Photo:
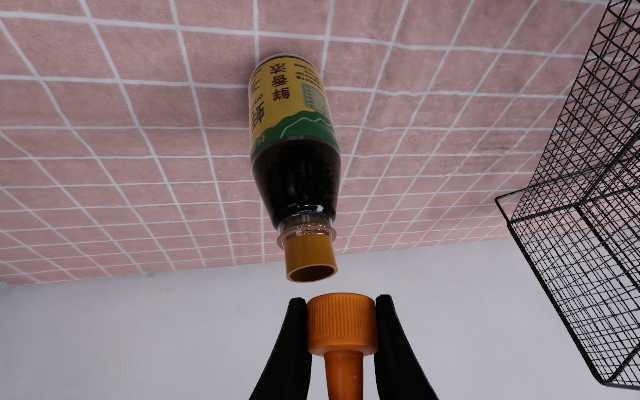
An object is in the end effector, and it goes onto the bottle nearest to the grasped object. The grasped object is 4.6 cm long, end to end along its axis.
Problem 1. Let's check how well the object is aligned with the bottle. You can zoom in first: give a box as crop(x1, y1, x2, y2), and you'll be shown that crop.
crop(230, 190, 440, 400)
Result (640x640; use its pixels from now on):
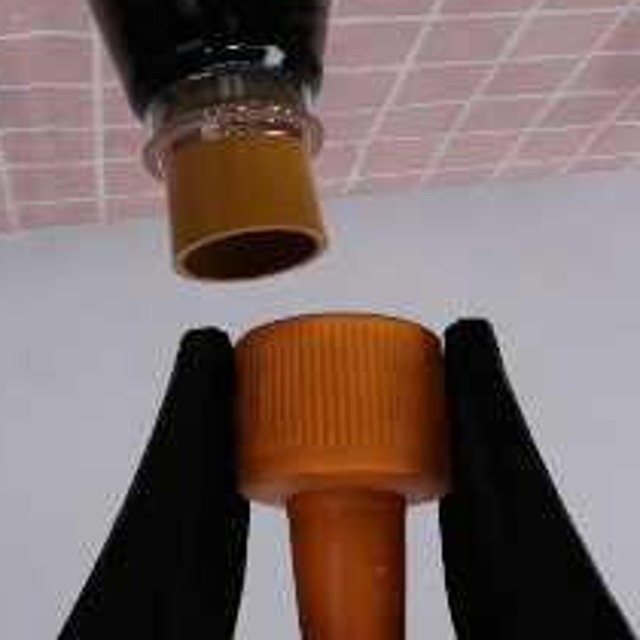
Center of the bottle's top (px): (251, 255)
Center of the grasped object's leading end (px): (337, 348)
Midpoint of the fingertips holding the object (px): (338, 365)
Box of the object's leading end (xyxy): [233, 310, 442, 379]
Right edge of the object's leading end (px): (442, 345)
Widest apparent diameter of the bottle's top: 159 px
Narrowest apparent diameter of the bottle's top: 53 px
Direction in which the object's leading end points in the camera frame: [0.00, -0.79, 0.61]
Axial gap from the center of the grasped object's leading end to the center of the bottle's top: 16 mm
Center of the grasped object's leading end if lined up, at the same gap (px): (265, 359)
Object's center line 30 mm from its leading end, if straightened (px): (381, 581)
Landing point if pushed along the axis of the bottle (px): (318, 245)

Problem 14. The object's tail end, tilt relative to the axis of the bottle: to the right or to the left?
Left

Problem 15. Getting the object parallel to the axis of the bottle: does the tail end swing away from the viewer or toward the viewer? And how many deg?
Away, 5 degrees

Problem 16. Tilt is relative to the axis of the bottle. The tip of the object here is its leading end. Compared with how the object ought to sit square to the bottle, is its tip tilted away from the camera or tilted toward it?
Away from the camera
